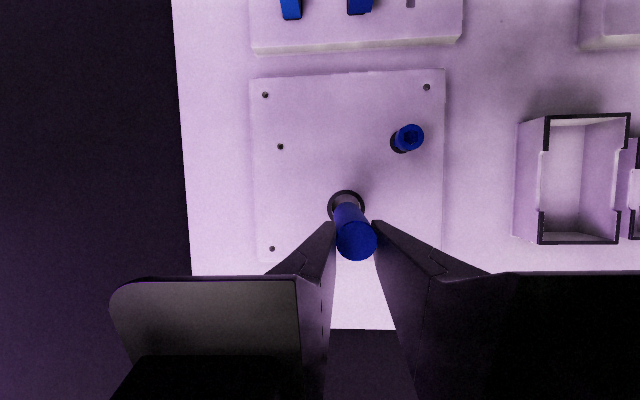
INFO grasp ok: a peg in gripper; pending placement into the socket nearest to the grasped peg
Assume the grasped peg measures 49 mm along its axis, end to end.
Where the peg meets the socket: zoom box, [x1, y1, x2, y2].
[290, 170, 390, 270]
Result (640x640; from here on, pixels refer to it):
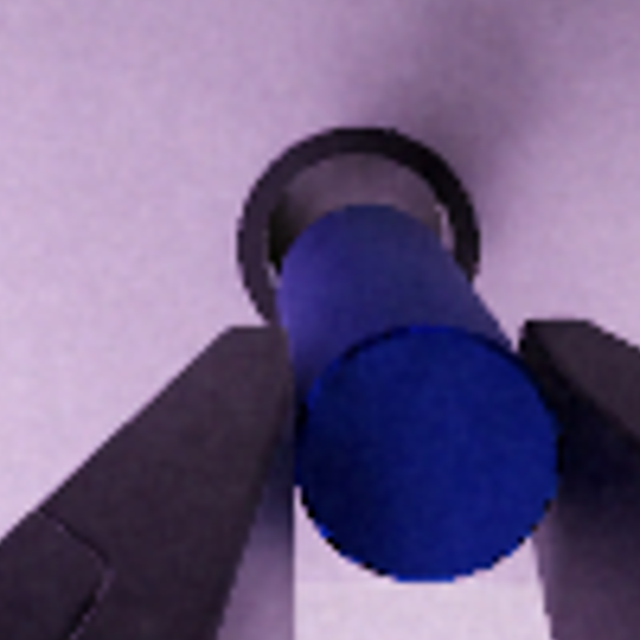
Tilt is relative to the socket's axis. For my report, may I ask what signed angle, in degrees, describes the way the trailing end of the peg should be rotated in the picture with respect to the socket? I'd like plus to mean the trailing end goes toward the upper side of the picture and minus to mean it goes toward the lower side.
+2°
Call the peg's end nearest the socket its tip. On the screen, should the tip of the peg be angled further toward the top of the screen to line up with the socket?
No
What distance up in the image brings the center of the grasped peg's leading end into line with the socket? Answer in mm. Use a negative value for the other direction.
+3.6
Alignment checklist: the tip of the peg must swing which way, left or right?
right
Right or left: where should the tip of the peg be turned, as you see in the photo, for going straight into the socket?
right
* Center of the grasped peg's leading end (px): (366, 290)
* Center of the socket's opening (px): (357, 246)
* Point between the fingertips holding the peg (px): (380, 395)
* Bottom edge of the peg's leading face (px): (365, 377)
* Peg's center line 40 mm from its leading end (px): (411, 414)
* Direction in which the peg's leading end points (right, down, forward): [0.04, -0.14, 0.99]
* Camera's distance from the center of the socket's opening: 14.6 cm
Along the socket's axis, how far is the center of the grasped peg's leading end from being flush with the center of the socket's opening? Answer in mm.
Unclear when looking along the axis: about 0 to 13 mm. A side view would help.
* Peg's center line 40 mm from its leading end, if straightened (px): (390, 389)
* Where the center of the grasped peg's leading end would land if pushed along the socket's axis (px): (365, 285)
